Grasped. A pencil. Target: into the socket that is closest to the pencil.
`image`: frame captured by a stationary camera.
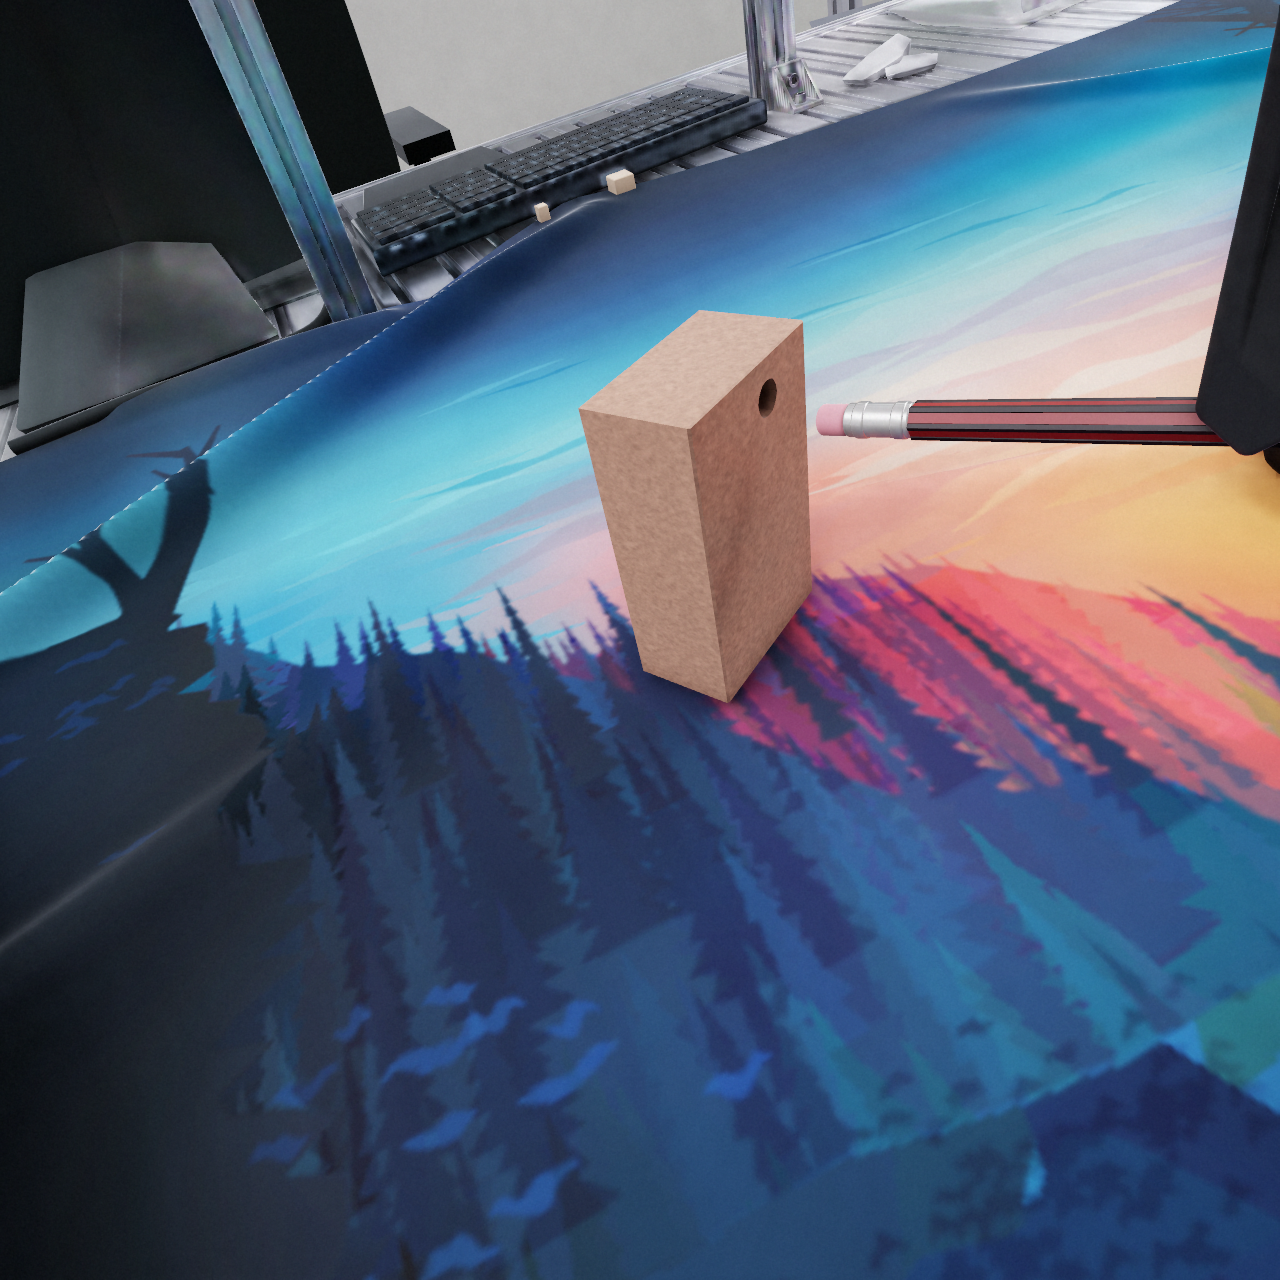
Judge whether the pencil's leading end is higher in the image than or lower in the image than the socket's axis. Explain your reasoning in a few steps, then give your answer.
Leading end at (821, 419), socket at (767, 398)
Gap along the axis ≈ 15.4 mm
Pushed straight in, it lands at (763, 410)
Its miss has a component of 12.5 px toward the bottom of the picture
Scale that way ≈ 4.3 px/mm
Offset = 12.5 / 4.3 = 2.9 mm
=> lower
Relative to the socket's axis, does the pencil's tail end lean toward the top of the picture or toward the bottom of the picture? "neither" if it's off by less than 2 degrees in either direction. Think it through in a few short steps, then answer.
Leading end at (821, 419)
50 mm back along its center line: (1054, 420)
If it were straight, that would be at (1050, 457)
The difference has a component of 36.9 px toward the top of the picture
At about 5.35 px/mm, that's 36.9 / 5.35 = 6.9 mm
Its tail end leans asin(6.9 / 50) = 8° that way, so its leading end points toward the bottom of the picture
=> up
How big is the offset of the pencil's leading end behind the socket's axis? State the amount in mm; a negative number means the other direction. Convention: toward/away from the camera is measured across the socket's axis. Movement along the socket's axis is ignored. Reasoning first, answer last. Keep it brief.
Leading end at (821, 419), socket at (767, 398)
Gap along the axis ≈ 15.4 mm
Pushed straight in, it lands at (763, 410)
Its miss has a component of 2.2 px toward the viewer
Scale that way ≈ 1.83 px/mm
Offset = 2.2 / 1.83 = 1.2 mm
=> -1.2
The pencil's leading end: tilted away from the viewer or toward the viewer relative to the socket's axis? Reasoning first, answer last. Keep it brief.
If it were straight, the pencil would be seen about 68° from end-on
It's seen about 63° from end-on
Its tail end leans 68 - 63 = 5° toward the viewer, so its leading end points away from the viewer
=> away
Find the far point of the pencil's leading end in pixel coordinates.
(828, 420)
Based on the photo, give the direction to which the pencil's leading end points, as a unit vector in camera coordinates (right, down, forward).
[-0.77, -0.17, 0.61]
